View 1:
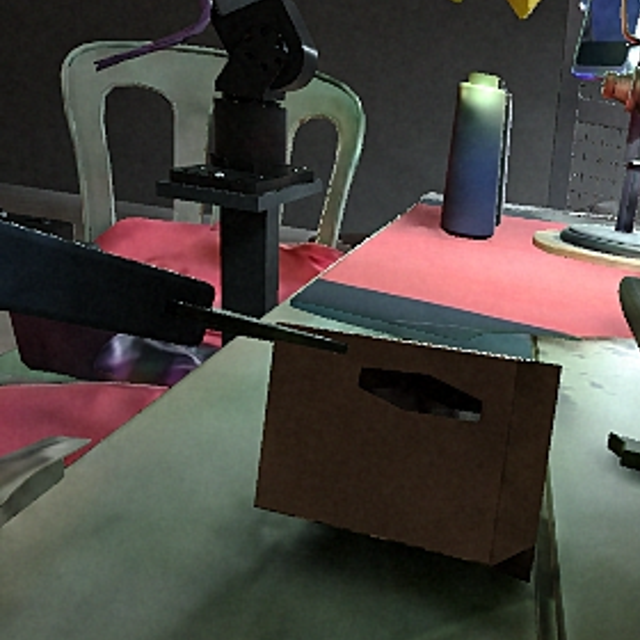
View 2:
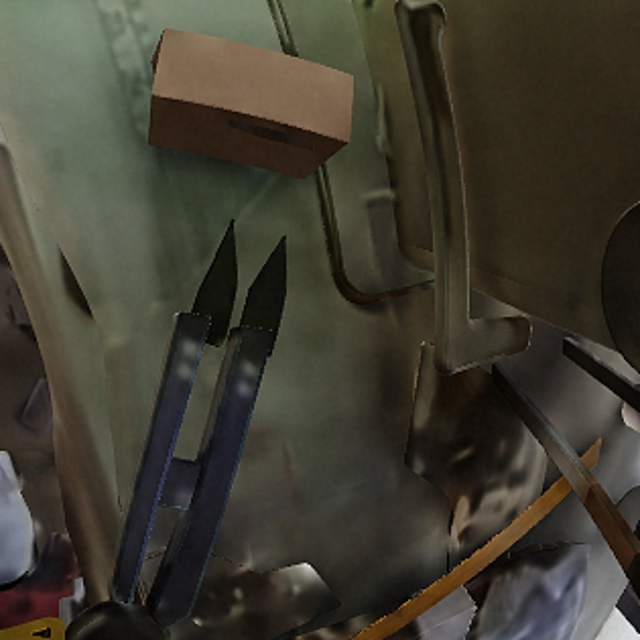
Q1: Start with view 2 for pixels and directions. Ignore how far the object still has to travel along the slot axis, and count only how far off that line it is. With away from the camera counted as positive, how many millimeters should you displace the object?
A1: 7 mm
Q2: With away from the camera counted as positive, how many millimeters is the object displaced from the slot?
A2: -7 mm
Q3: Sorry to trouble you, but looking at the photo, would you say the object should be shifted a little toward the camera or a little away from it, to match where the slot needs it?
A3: away
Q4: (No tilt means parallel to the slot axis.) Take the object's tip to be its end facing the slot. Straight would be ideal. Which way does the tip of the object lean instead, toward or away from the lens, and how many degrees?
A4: Away from the lens, 6.0°
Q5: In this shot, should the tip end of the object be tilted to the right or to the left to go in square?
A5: It should be tilted to the left.
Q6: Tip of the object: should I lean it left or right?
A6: Left.
